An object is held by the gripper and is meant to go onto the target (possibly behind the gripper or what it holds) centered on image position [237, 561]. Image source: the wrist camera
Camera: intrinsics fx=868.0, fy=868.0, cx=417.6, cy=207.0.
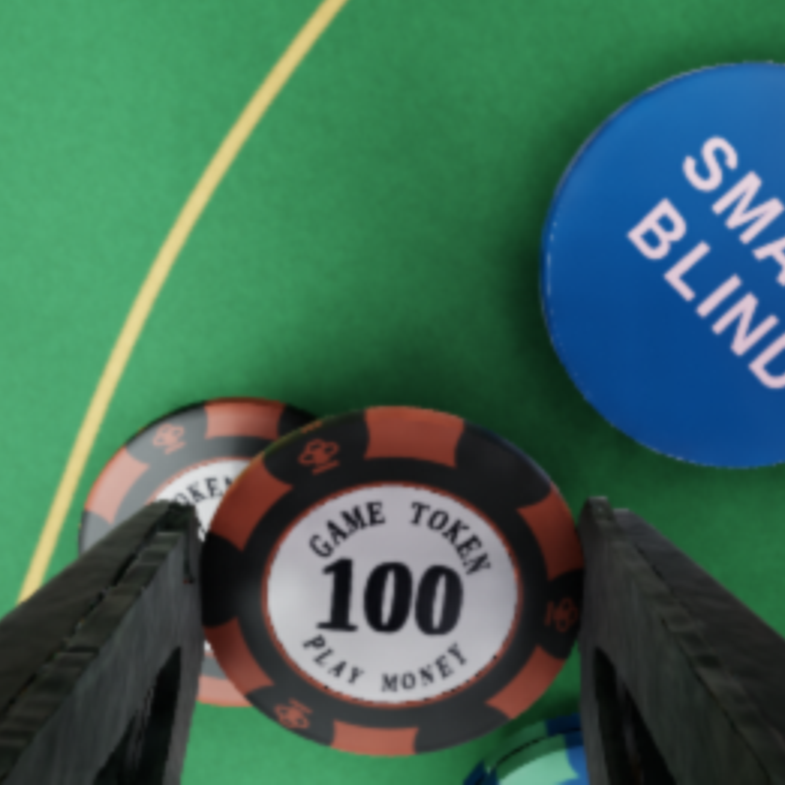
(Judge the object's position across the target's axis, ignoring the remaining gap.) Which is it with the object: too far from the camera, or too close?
Too close to the camera, 10.2 mm.

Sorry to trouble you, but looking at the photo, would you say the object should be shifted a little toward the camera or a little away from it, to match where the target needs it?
away

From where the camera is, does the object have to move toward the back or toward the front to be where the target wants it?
back

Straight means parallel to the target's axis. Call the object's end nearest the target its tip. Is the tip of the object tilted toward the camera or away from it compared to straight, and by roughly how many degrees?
Toward the camera, 6°

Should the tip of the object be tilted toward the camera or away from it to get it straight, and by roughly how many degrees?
Away from the camera, 6°

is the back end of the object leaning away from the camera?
yes

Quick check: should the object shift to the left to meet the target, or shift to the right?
It should shift to the left.

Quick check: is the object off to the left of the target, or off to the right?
It's off to the right.

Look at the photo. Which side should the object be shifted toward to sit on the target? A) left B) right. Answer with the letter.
A
